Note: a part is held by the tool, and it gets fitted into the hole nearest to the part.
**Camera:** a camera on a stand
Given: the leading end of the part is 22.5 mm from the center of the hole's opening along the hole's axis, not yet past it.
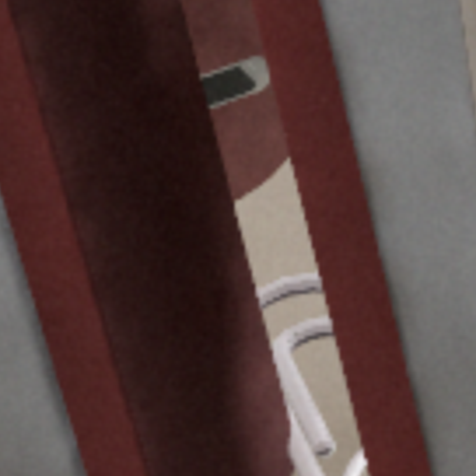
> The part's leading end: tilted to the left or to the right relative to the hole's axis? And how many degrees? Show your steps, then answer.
Leading end at (282, 282)
10 mm back along its center line: (322, 360)
If it were straight, that would be at (344, 355)
The difference has a component of 20.7 px to the left
At about 16.37 px/mm, that's 20.7 / 16.37 = 1.3 mm
Its tail end leans asin(1.3 / 10) = 7° that way, so its leading end points to the right
=> 7° right
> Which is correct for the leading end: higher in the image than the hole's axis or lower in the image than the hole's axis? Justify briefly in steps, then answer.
Leading end at (282, 282), hole at (195, 96)
Gap along the axis ≈ 22.5 mm
Pushed straight in, it lands at (165, 144)
Its miss has a component of 44.4 px toward the bottom of the picture
Scale that way ≈ 13.69 px/mm
Offset = 44.4 / 13.69 = 3.2 mm
=> Lower
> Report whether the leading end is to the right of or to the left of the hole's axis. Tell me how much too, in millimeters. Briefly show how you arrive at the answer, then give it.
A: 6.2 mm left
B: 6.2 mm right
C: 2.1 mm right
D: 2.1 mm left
Leading end at (282, 282), hole at (195, 96)
Gap along the axis ≈ 22.5 mm
Pushed straight in, it lands at (165, 144)
Its miss has a component of 29.2 px to the left
Scale that way ≈ 14.13 px/mm
Offset = 29.2 / 14.13 = 2.1 mm
=> D
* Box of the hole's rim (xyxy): [132, 64, 257, 128]
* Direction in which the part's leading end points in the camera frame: [-0.16, -0.43, 0.89]
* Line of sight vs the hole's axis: 29°
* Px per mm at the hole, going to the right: 14.1
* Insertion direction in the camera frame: [-0.29, -0.40, 0.87]
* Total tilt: 7°
